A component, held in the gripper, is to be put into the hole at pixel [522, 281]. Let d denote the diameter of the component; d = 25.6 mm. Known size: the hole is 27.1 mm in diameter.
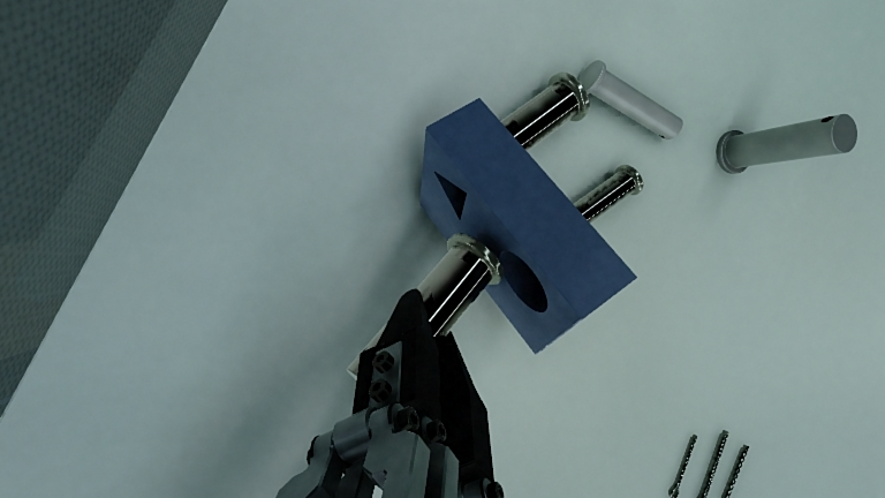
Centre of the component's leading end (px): (478, 255)
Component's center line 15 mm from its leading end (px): (454, 283)
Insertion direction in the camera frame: [0.81, -0.52, 0.28]
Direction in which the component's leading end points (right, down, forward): [0.62, -0.70, 0.36]
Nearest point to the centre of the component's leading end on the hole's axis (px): (511, 290)
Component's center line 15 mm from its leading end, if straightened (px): (447, 276)
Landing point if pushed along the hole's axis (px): (489, 248)

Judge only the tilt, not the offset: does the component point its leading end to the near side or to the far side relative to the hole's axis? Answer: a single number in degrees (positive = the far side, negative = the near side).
4

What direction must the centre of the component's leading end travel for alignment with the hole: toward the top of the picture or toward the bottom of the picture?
Down

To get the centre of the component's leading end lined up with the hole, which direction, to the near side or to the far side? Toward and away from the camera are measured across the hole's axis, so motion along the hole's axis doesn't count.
Near side
